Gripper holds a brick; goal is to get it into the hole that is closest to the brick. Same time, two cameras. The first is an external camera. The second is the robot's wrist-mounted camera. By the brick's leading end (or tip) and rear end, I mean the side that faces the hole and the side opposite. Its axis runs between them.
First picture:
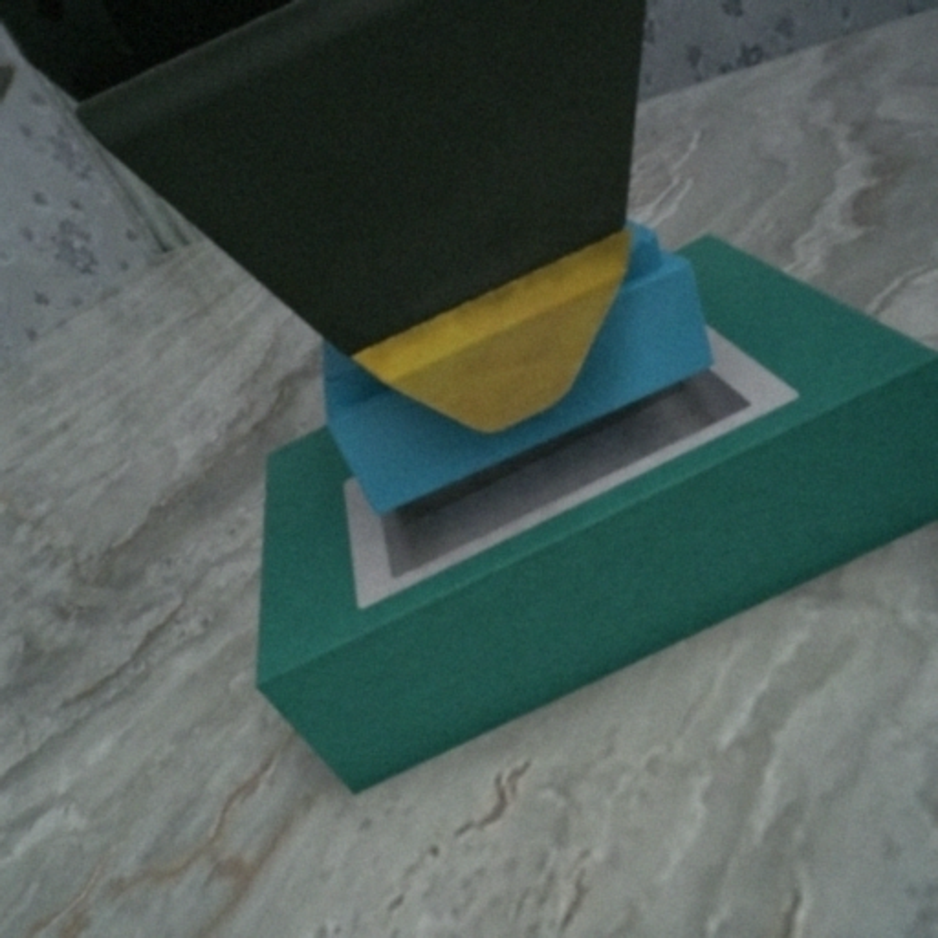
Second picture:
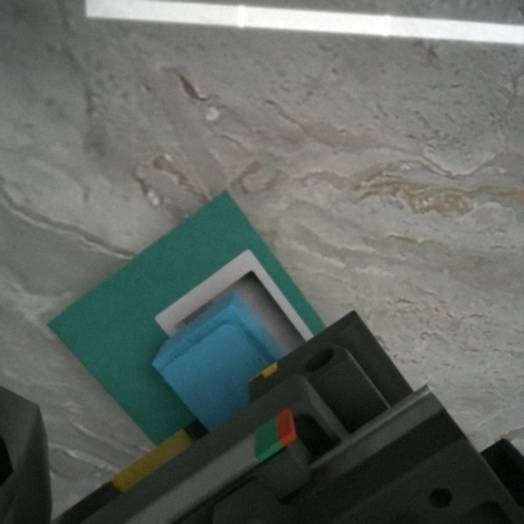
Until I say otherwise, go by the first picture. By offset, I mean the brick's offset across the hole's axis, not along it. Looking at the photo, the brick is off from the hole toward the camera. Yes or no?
No
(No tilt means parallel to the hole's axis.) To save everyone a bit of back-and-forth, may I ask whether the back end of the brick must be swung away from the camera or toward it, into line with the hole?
Toward
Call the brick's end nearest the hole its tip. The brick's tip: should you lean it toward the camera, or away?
away
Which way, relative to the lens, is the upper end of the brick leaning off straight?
Away from the lens
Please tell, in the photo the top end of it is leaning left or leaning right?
right
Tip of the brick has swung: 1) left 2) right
1
